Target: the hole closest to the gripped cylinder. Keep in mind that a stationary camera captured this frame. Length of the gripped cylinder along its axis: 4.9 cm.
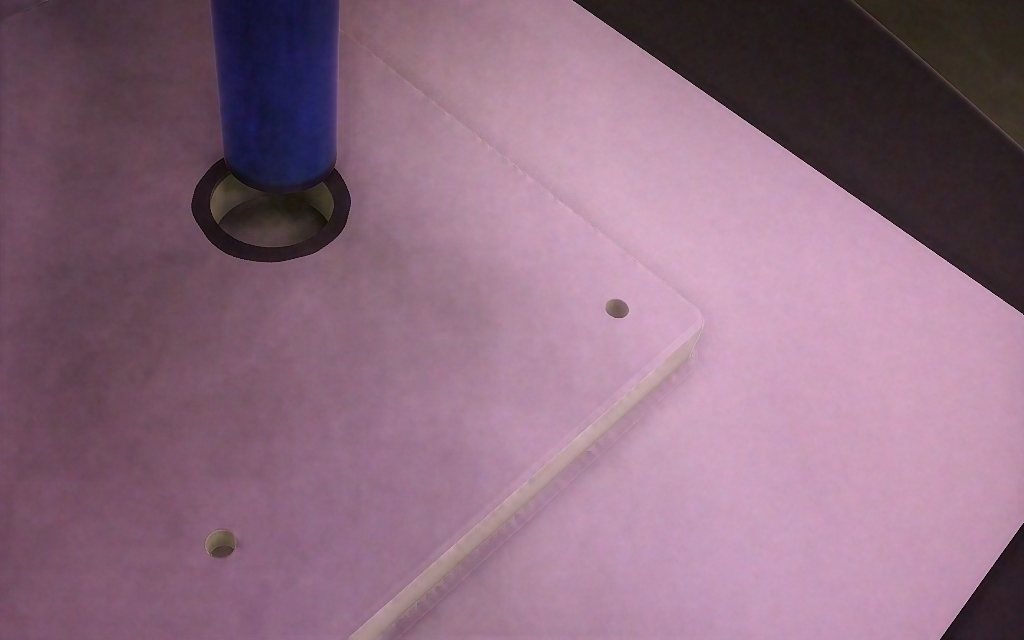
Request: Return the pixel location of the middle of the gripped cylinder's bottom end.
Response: (280, 155)
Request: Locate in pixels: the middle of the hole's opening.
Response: (272, 201)
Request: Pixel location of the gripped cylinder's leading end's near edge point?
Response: (282, 196)
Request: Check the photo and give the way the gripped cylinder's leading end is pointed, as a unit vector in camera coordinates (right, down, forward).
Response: [-0.14, 0.60, 0.79]
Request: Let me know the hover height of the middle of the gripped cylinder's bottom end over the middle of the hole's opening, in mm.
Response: 0.2
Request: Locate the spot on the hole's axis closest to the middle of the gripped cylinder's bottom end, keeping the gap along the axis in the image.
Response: (272, 200)
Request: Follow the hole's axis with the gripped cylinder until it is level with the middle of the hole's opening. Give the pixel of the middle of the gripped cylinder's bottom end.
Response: (280, 156)
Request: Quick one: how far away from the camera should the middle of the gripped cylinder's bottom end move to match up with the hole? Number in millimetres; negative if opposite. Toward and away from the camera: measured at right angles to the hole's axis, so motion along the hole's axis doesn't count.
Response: -8.8
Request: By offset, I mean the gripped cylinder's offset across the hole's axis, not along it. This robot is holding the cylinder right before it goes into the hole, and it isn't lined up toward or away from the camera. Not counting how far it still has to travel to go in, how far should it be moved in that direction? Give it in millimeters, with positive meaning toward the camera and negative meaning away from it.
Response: +8.8 mm
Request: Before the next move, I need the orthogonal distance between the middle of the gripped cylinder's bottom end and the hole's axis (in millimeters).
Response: 8.9
